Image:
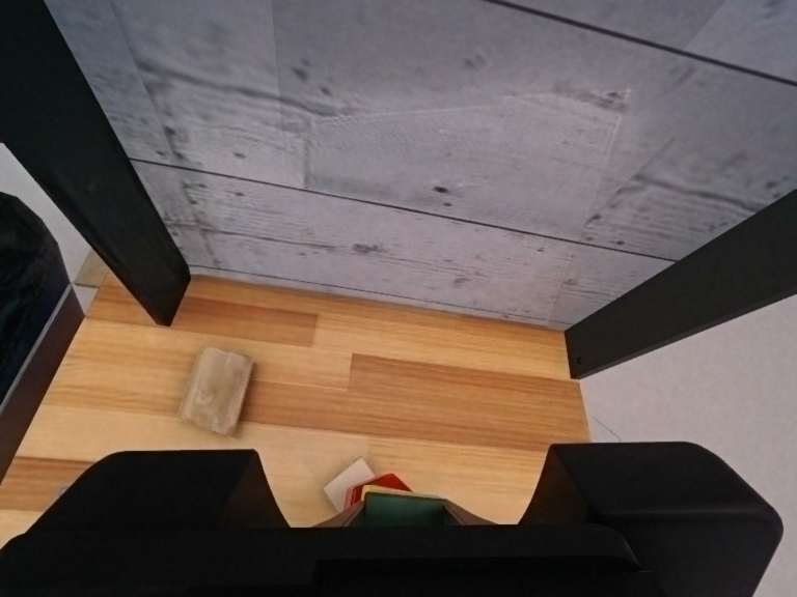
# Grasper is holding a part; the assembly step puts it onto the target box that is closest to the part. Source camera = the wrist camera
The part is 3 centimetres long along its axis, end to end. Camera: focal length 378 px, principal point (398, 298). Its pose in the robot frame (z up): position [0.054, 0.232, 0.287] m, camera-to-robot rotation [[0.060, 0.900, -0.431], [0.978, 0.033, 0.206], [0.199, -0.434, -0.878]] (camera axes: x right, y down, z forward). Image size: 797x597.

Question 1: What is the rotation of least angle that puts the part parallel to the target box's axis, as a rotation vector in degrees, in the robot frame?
[-12, 0, 0]
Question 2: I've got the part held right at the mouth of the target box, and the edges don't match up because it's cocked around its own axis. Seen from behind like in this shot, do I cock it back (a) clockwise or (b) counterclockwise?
a
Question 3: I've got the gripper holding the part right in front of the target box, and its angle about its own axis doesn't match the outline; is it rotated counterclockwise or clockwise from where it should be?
It's rotated 5° counterclockwise from where it should be.
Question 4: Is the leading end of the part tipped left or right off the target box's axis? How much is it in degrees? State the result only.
Right, 12 degrees
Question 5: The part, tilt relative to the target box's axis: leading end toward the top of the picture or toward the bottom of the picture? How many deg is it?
Up, 1 degree
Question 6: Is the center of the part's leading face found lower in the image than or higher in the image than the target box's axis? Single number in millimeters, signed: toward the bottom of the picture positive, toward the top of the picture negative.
0.2
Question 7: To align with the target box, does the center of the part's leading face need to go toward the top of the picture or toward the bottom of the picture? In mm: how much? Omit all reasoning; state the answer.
Up, 0.2 mm
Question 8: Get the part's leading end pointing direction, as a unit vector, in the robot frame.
[-0.01, 0.20, -0.98]
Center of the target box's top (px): (397, 528)
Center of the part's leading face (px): (402, 531)
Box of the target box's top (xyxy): [357, 484, 432, 574]
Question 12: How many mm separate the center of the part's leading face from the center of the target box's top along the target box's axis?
Hard to tell from nearly end-on: about 0 to 20 mm. A side view would help.
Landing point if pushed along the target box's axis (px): (396, 528)
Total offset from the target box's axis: 0.3 mm
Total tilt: 12 degrees
